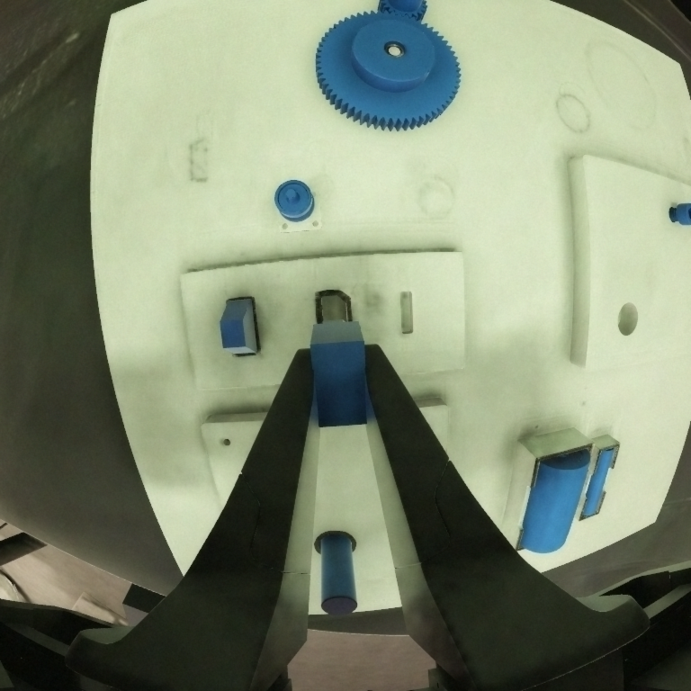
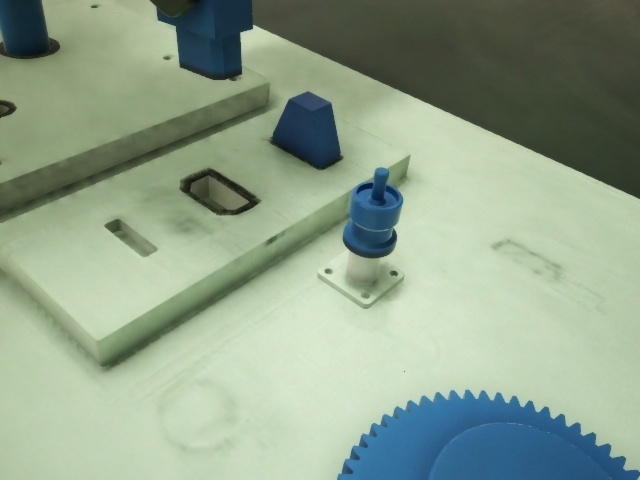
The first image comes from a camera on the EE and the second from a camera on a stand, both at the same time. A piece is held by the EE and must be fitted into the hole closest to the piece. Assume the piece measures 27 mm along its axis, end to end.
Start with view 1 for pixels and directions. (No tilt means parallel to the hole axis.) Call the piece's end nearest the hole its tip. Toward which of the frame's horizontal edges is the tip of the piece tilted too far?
Toward the top edge

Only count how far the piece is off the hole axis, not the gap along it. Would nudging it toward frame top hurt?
No

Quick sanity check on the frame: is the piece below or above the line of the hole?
Below
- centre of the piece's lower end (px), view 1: (338, 346)
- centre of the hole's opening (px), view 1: (335, 318)
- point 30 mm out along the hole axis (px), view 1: (337, 333)
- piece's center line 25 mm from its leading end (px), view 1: (340, 383)
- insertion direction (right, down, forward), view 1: [-0.05, -0.23, 0.97]
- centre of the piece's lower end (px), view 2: (208, 69)
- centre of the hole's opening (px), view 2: (216, 193)
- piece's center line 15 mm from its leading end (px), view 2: (203, 6)
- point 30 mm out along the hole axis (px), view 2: (215, 95)
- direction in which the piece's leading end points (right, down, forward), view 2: [-0.03, 0.83, 0.56]
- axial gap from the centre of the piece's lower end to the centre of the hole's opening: 35.6 mm
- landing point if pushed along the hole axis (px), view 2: (210, 188)
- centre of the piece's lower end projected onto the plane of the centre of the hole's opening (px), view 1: (335, 326)
